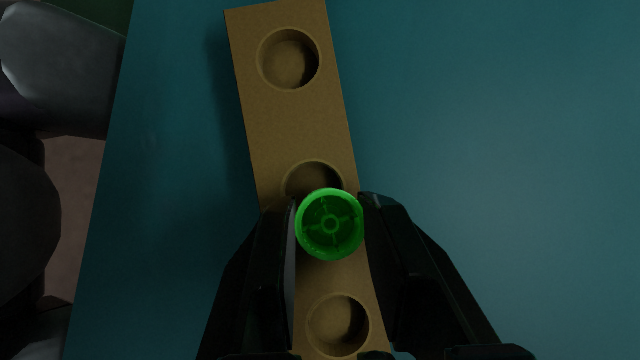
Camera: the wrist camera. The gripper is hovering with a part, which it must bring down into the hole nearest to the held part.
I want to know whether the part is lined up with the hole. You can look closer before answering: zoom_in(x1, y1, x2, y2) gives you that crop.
zoom_in(220, 120, 400, 300)
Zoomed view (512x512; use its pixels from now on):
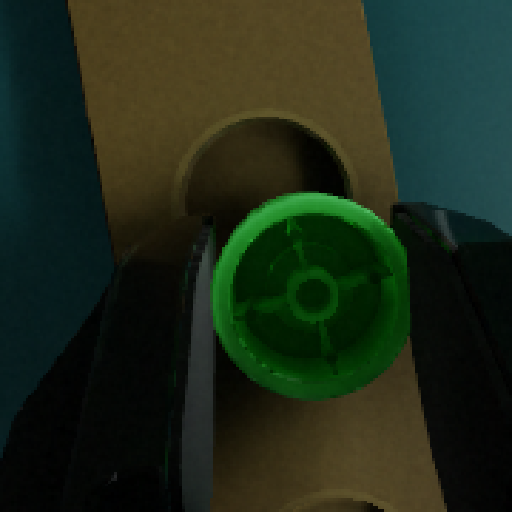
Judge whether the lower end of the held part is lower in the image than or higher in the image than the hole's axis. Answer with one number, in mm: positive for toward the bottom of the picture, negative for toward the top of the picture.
+11.3
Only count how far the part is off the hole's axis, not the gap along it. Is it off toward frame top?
No
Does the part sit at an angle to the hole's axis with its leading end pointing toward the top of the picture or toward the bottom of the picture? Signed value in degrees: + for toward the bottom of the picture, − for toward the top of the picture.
-0.3
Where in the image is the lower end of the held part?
(307, 280)
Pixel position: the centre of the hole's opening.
(266, 204)
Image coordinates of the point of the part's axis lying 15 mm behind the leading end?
(313, 296)
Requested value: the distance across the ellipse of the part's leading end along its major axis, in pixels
178 px
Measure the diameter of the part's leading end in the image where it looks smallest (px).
175 px
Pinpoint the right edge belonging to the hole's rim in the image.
(353, 203)
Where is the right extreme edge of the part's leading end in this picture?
(395, 280)
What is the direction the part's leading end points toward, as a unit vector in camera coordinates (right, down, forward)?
[-0.03, 0.01, 1.00]
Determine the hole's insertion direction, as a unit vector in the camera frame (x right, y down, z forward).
[-0.02, 0.02, 1.00]
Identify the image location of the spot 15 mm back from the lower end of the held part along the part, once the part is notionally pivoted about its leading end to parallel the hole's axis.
(312, 295)
